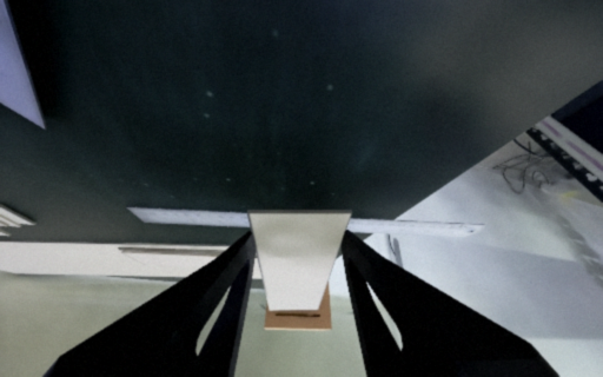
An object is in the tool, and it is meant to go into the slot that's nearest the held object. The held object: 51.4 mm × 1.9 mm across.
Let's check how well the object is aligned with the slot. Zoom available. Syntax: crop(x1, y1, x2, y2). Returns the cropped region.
crop(200, 197, 380, 377)
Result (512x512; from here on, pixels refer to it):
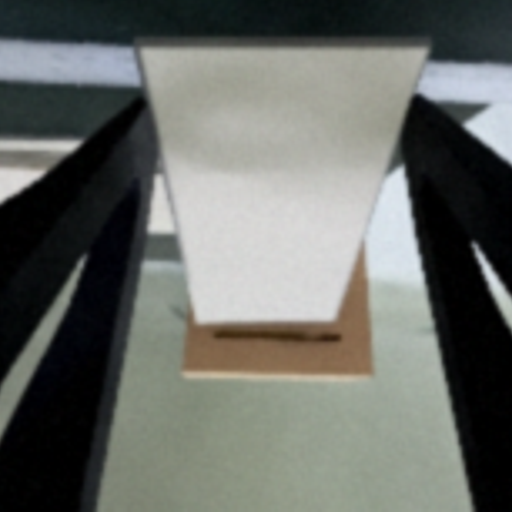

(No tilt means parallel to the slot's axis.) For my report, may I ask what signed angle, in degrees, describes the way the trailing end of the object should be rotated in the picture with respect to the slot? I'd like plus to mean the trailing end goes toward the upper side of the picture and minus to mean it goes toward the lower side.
-8.8°

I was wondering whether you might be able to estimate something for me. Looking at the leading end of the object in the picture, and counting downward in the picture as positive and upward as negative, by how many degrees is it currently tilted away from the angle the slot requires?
+8.8°

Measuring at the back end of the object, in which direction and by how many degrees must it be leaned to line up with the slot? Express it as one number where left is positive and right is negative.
-3.5°

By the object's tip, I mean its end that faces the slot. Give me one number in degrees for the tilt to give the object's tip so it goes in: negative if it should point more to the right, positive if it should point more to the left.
+3.5°

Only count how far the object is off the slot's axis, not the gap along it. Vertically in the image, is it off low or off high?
High
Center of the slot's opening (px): x=278, y=335
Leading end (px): x=266, y=319
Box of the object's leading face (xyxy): [196, 315, 335, 323]
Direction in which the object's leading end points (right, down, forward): [-0.05, 0.72, 0.69]
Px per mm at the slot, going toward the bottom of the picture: 2.9
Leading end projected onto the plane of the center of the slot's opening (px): x=260, y=328
